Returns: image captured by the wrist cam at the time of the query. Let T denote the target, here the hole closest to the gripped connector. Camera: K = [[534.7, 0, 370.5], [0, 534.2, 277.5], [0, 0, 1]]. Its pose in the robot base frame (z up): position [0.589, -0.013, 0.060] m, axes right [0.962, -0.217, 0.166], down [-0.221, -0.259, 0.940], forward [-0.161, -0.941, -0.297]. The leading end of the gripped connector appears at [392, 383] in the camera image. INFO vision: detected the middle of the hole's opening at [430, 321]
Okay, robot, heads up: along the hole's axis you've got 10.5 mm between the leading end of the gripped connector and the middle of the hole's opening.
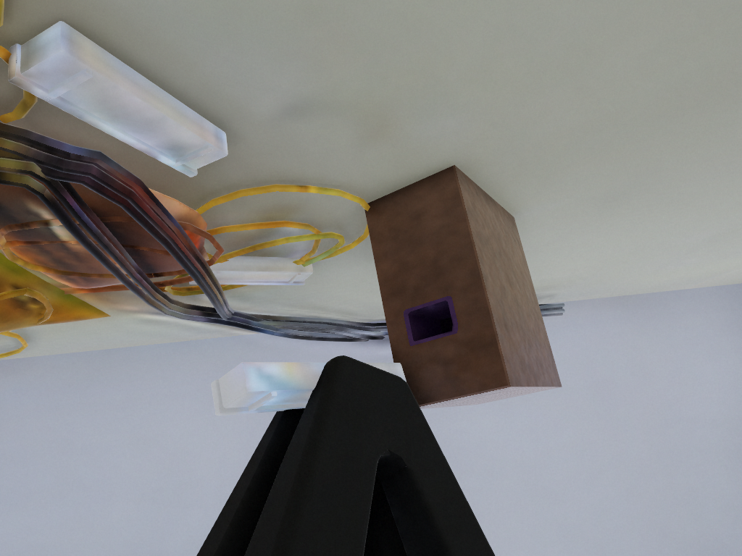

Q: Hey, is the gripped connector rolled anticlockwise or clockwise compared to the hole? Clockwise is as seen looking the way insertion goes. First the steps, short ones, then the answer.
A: Across its leading end, its midline runs from [388, 370] to [396, 396]
Matched to the hole, that would run from [389, 369] to [394, 397]
So it's rolled about 9° anticlockwise
Answer: Anticlockwise
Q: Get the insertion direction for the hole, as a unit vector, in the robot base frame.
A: [0.33, -0.94, 0.00]
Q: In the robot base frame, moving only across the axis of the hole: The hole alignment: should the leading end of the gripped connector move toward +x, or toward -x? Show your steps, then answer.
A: Move toward the bottom of the picture ≈ -11.9 mm, along [-0.32, -0.11, 0.94]
Move further from the camera ≈ -0.8 mm, along [-0.89, -0.31, -0.33]
x: -11.9 × -0.32 + -0.8 × -0.89 = 4.5 mm
Answer: +x
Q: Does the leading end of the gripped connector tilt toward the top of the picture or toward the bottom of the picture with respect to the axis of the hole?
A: Up
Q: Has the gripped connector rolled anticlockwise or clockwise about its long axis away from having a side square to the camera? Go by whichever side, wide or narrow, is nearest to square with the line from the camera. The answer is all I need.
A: Anticlockwise
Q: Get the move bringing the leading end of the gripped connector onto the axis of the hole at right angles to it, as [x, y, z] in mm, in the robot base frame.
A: [4.5, 1.6, -10.9]
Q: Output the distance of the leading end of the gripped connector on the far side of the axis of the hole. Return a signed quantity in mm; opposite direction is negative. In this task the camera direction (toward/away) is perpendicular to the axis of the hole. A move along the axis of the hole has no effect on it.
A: +0.8
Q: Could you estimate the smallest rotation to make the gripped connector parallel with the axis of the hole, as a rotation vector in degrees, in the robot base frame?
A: [1, 0, -13]
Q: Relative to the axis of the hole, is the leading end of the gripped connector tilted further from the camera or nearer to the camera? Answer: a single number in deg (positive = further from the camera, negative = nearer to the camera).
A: -13
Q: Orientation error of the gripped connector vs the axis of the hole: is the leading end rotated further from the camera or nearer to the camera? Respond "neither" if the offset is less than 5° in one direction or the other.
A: Nearer
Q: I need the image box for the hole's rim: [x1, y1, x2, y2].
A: [407, 299, 454, 341]
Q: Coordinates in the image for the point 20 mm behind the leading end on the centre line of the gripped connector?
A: [299, 386]
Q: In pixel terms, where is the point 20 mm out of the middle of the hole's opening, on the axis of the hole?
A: [375, 308]
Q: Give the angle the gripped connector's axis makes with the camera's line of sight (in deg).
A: 43°
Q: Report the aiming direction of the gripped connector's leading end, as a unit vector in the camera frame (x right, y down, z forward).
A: [0.71, 0.11, 0.70]
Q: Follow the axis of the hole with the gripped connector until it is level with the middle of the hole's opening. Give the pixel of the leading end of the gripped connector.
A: [419, 383]
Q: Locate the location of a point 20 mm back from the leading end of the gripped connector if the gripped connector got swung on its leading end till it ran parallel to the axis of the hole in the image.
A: [322, 382]
